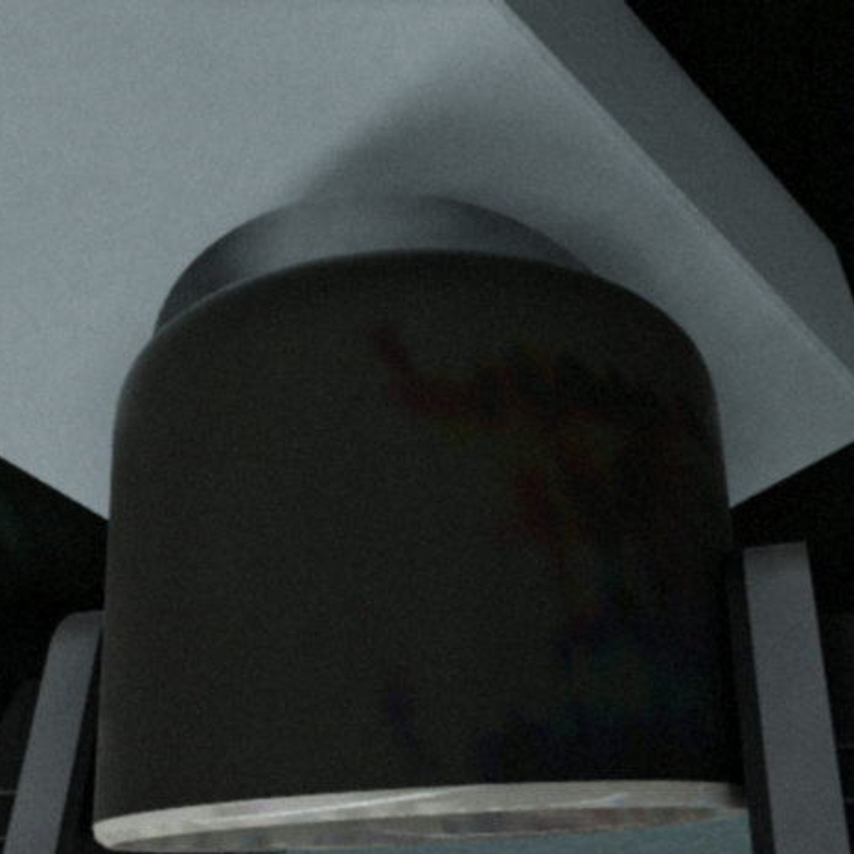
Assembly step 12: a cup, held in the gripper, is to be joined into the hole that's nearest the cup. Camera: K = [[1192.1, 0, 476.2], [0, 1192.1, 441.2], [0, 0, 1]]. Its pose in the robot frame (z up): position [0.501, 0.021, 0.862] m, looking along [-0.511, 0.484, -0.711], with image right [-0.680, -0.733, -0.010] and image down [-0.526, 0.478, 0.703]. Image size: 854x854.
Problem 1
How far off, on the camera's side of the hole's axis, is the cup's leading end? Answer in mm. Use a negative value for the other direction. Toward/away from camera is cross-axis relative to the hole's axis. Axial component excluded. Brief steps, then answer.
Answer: Leading end at [418, 366], hole at [398, 400]
Gap along the axis ≈ 14.3 mm
Pushed straight in, it lands at [424, 279]
Its miss has a component of 122.8 px towards the camera
Scale that way ≈ 6.76 px/mm
Offset = 122.8 / 6.76 = 18.2 mm
So: 18.2
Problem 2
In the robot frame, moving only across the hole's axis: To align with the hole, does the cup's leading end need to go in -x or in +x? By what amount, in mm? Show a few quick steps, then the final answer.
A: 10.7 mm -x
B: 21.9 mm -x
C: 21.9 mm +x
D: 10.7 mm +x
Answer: Move right ≈ -1.8 mm, along [-0.75, -0.66, 0.00]
Move away from the camera ≈ 18.2 mm, along [-0.66, 0.75, 0.00]
x: -1.8 × -0.75 + 18.2 × -0.66 = -10.7 mm
So: A
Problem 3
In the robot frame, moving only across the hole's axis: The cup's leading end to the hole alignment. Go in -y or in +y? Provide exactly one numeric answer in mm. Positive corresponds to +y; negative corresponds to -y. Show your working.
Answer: Move right ≈ -1.8 mm, along [-0.75, -0.66, 0.00]
Move away from the camera ≈ 18.2 mm, along [-0.66, 0.75, 0.00]
y: -1.8 × -0.66 + 18.2 × 0.75 = 14.8 mm
So: 14.8
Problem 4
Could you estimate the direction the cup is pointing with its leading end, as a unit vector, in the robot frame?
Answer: [0.35, -0.24, -0.91]
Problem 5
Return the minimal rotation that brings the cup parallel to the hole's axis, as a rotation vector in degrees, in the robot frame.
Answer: [14, 21, 0]
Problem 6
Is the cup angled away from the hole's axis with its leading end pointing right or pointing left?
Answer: Left
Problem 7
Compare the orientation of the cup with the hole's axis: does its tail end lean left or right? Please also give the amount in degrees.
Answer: Right, 6 degrees
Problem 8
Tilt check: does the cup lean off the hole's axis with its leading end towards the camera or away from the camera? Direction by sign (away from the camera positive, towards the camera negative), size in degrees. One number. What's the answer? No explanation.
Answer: -24
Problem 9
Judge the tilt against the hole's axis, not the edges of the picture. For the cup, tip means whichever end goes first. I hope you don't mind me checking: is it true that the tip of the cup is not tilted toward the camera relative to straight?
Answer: No
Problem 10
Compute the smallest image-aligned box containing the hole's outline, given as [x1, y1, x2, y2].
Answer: [150, 191, 643, 557]
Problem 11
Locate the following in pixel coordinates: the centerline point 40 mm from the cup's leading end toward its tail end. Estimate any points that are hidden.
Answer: [435, 781]
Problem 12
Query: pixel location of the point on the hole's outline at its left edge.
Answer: [150, 381]
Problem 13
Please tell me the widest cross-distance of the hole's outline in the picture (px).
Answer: 495 px
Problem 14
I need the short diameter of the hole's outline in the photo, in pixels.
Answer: 363 px
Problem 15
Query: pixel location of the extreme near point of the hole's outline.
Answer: [413, 190]
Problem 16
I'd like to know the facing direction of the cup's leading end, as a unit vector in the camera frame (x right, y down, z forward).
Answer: [-0.05, -0.94, 0.35]
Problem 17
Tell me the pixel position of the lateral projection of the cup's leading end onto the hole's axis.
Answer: [391, 488]
